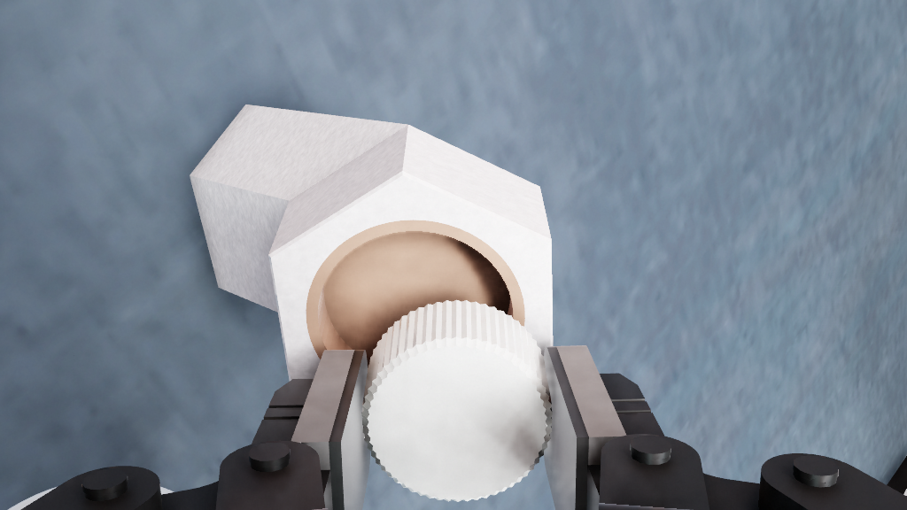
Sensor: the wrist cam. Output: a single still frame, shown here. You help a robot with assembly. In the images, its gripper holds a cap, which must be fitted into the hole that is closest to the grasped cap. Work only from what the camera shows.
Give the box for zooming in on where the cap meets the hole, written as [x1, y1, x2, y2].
[210, 100, 620, 510]
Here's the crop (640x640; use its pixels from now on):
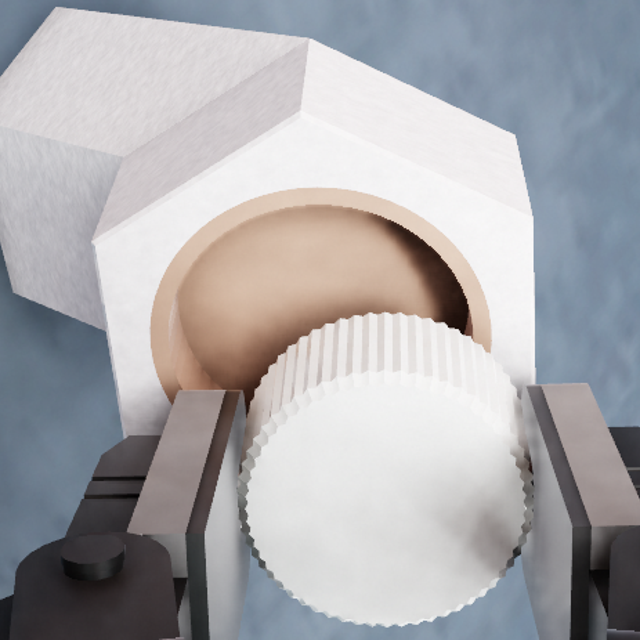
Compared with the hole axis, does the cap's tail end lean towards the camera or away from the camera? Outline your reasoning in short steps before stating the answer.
Leading end at (385, 439)
10 mm back along its center line: (385, 487)
If it were straight, that would be at (386, 494)
The difference has a component of 6.3 px towards the camera
At about 7.86 px/mm, that's 6.3 / 7.86 = 0.8 mm
Its tail end leans asin(0.8 / 10) = 5° that way, so its leading end points away from the camera
Answer: towards
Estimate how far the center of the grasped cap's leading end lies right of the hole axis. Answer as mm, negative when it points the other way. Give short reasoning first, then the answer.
Leading end at (385, 439), hole at (321, 342)
Gap along the axis ≈ 2.3 mm
Pushed straight in, it lands at (385, 427)
Its miss has a component of 67.0 px right
Scale that way ≈ 9.11 px/mm
Offset = 67.0 / 9.11 = 7.4 mm
Answer: 7.4
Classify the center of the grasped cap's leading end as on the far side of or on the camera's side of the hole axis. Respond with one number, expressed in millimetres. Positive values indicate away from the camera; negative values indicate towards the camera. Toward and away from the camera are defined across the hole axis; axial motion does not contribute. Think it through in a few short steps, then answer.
Leading end at (385, 439), hole at (321, 342)
Gap along the axis ≈ 2.3 mm
Pushed straight in, it lands at (385, 427)
Its miss has a component of 83.7 px away from the camera
Scale that way ≈ 7.73 px/mm
Offset = 83.7 / 7.73 = 10.8 mm
Answer: 10.8
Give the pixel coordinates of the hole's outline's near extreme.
(323, 204)
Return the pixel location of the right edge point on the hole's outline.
(473, 346)
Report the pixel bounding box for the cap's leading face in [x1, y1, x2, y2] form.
[246, 312, 526, 557]
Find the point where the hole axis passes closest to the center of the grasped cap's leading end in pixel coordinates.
(320, 353)
